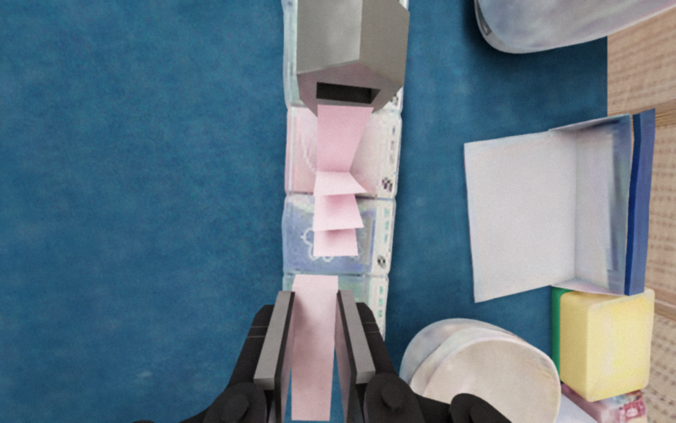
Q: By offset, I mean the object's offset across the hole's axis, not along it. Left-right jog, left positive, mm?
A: -8.9 mm
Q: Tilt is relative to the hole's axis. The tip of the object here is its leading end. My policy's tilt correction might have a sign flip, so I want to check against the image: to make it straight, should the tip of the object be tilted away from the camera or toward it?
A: The tip should be tilted away from the camera.
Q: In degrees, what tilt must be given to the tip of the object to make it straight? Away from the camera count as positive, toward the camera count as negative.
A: +8°
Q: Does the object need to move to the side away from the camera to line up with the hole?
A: No
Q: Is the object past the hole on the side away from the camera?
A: Yes
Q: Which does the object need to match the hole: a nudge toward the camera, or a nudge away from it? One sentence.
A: It needs a nudge toward the camera.
